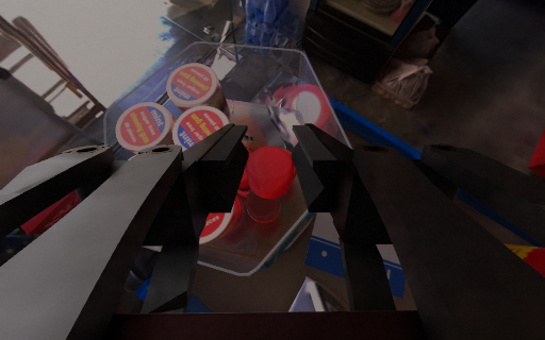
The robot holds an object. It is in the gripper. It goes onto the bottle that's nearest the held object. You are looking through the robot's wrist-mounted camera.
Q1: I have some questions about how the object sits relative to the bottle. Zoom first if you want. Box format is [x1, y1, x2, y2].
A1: [210, 130, 330, 250]
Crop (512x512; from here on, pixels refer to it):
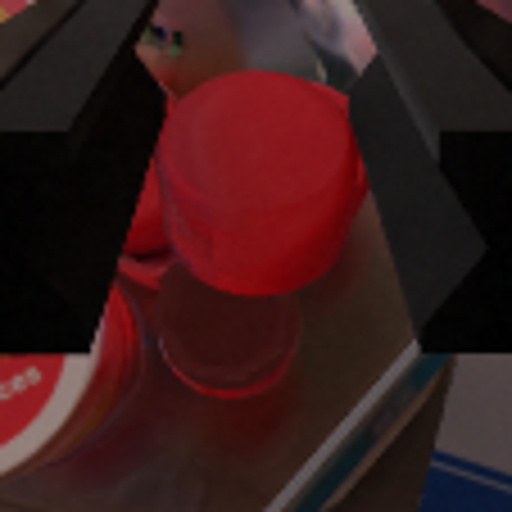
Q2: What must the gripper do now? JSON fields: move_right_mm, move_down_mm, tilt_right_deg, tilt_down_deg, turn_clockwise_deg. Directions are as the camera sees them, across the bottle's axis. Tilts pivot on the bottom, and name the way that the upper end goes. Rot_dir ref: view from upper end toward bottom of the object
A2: {"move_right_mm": -6.2, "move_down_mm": 13.0, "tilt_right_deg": -1, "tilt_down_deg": 22, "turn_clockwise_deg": 0}
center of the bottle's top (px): (221, 308)
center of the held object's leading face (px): (257, 215)
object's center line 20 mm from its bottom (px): (257, 131)
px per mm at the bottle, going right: 6.0
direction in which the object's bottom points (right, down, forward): [-0.01, 0.61, 0.79]
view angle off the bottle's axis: 7 degrees
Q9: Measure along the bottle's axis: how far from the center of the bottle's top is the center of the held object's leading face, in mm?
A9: Can't tell exactly when looking along the axis: roughly 2 to 17 mm. A look from the side would settle it.
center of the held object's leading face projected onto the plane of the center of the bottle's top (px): (258, 232)
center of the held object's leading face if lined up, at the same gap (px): (216, 298)
